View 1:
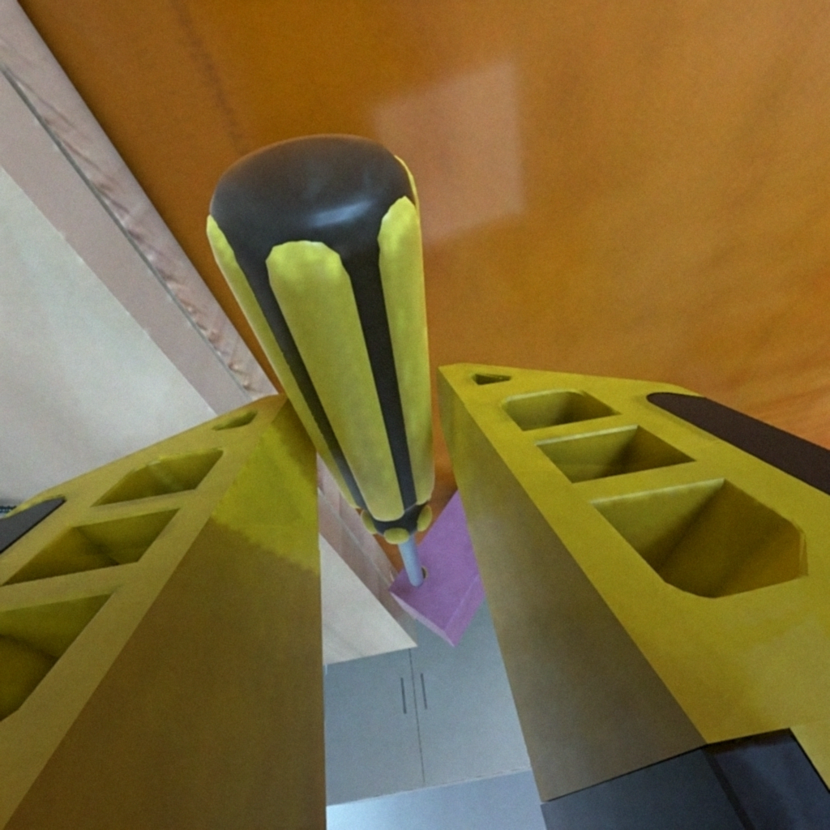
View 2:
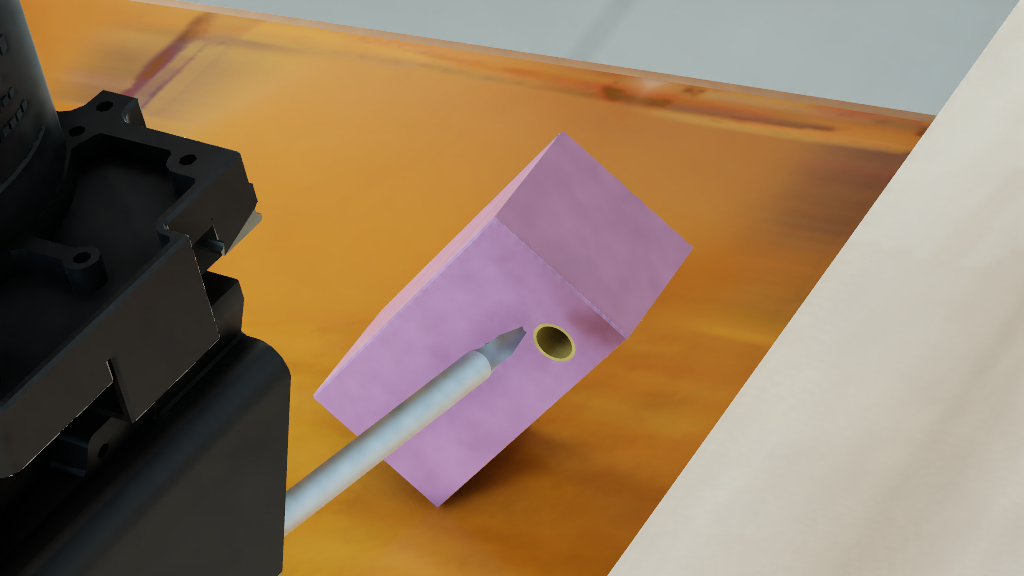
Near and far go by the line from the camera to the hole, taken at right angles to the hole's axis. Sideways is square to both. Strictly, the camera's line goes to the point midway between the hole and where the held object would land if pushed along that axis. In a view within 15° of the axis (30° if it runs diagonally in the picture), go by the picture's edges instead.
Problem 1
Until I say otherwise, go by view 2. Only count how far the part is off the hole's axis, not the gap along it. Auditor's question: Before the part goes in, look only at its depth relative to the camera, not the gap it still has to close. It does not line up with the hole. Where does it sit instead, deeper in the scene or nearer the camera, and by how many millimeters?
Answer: Nearer the camera, 6 mm
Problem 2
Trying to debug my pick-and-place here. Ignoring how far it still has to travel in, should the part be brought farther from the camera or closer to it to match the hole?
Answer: Farther
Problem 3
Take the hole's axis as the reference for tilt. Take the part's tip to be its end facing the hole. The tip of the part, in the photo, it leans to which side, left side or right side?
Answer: right
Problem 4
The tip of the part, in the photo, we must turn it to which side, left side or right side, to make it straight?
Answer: left
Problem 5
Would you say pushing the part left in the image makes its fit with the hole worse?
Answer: Yes
